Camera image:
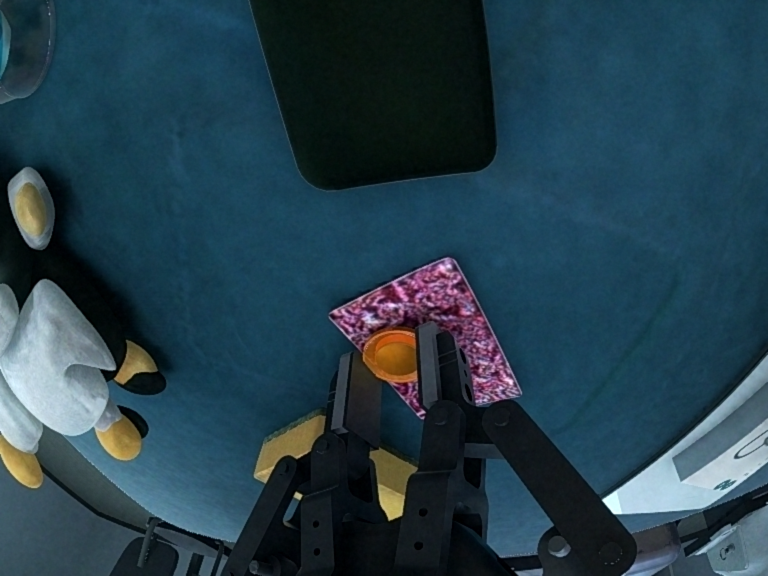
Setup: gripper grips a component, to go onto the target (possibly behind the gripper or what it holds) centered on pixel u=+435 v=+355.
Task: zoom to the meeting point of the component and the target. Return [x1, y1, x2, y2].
[210, 100, 600, 490]
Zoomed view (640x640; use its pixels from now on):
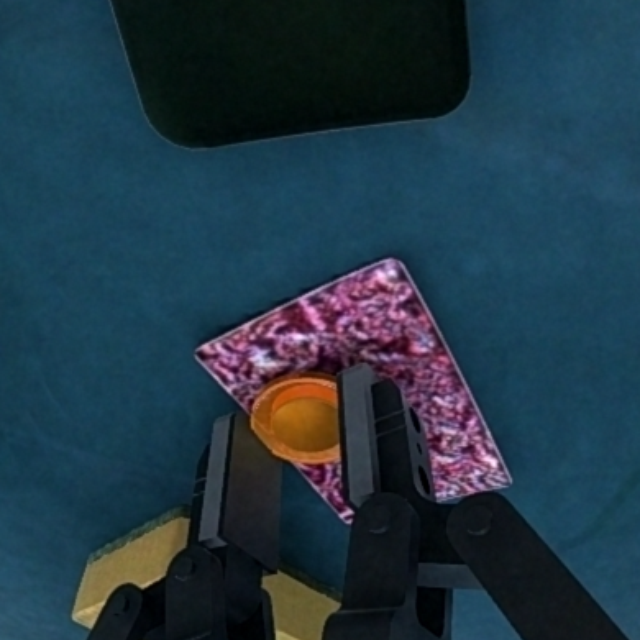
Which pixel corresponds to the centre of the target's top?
(369, 418)
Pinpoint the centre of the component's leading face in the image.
(310, 412)
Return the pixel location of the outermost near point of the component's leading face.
(310, 368)
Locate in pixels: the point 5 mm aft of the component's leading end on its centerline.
(309, 426)
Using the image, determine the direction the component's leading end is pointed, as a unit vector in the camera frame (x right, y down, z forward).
[0.08, -0.58, 0.81]
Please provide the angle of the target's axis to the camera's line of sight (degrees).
45.3°
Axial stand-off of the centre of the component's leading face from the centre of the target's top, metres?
0.008 m
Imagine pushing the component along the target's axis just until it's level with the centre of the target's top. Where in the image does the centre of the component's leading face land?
(312, 391)
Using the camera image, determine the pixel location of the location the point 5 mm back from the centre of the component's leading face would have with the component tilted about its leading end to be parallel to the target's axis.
(309, 426)
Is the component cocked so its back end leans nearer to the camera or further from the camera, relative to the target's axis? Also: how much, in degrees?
0.0°
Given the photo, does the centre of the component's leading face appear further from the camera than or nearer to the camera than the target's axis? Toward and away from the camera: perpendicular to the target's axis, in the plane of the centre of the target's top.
nearer
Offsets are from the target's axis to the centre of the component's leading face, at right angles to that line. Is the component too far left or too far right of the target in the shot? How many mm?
Left, 16 mm
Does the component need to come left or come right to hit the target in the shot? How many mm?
Right, 16 mm
